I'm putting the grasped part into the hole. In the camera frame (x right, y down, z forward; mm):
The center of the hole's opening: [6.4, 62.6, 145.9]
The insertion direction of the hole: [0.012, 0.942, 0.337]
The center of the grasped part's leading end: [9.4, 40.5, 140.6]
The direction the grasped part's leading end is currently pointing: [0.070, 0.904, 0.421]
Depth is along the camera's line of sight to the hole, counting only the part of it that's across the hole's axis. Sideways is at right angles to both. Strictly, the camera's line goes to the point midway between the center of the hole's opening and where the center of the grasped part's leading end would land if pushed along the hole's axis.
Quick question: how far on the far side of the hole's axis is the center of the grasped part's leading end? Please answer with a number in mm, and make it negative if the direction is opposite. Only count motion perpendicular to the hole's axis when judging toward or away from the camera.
2.6
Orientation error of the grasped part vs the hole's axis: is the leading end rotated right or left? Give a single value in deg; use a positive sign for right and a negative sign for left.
3
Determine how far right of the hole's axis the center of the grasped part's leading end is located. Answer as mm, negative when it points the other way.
3.1
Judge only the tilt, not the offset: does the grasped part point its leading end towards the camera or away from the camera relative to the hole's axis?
away
